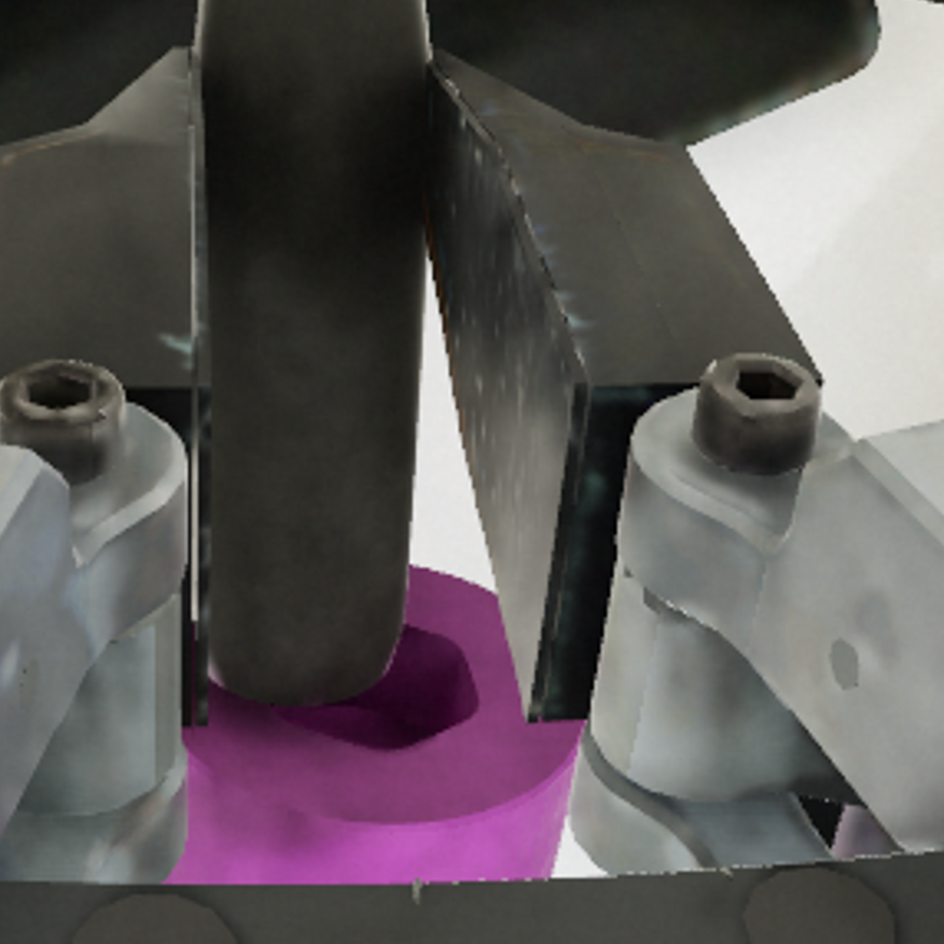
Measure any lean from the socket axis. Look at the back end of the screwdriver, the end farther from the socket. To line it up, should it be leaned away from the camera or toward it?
Toward it

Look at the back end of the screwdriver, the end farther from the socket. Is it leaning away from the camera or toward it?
Away

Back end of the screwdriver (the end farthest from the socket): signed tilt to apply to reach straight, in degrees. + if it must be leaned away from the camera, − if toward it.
-3.4°

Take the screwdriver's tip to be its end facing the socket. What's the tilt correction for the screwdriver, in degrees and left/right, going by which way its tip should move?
3.2° left

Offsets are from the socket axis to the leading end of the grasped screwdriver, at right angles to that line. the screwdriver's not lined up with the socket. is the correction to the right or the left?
to the right
